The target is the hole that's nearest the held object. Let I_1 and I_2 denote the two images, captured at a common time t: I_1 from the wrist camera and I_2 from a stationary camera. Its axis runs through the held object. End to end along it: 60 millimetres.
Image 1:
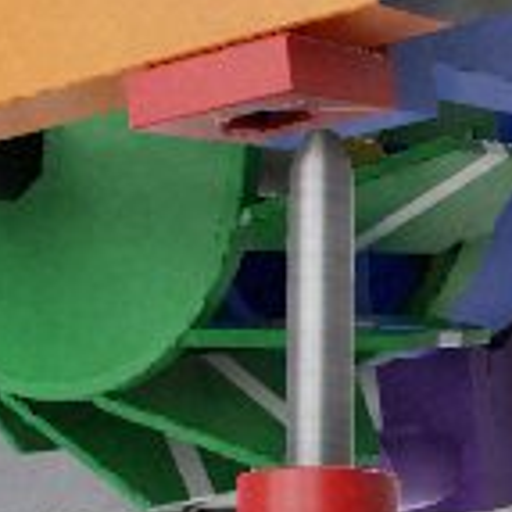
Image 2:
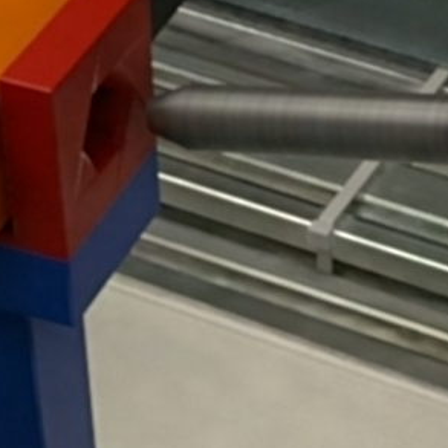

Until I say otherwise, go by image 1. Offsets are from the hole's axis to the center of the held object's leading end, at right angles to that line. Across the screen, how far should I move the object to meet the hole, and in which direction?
5 mm to the left
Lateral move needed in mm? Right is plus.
-5 mm
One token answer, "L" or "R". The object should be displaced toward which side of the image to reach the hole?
L
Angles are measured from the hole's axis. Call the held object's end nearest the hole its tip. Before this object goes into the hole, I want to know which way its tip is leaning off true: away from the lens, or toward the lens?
Away from the lens
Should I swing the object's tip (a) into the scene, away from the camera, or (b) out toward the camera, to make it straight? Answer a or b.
b
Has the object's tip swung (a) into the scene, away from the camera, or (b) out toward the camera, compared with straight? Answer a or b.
a
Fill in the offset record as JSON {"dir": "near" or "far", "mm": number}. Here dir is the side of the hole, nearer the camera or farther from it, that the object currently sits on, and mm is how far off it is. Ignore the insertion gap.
{"dir": "near", "mm": 1}
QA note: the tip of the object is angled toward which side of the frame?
Right
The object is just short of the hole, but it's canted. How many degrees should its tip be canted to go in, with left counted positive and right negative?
+7.1°
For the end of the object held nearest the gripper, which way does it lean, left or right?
left
